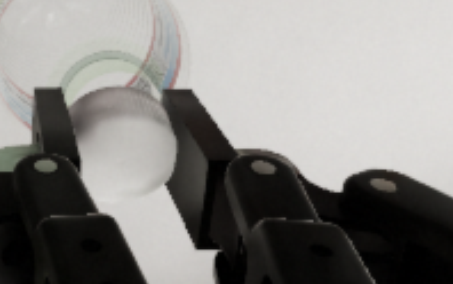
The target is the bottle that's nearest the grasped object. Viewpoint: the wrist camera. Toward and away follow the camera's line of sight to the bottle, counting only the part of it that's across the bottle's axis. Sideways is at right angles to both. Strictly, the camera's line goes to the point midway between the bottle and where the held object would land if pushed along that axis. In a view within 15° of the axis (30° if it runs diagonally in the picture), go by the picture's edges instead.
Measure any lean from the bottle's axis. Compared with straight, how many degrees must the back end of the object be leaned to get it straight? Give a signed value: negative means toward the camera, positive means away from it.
-14°
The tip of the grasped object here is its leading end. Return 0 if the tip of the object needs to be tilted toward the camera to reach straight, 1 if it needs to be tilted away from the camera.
1
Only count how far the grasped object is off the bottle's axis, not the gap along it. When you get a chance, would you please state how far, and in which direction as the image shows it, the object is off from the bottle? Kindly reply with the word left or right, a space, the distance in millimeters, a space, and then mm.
left 2.3 mm
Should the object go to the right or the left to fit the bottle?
It should go to the right.
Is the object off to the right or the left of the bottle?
It's off to the left.
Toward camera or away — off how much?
1.7 mm away from the camera.
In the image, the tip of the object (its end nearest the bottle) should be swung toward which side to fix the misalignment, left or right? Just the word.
left
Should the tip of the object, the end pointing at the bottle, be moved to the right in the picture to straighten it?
No
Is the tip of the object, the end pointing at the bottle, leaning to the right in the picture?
Yes
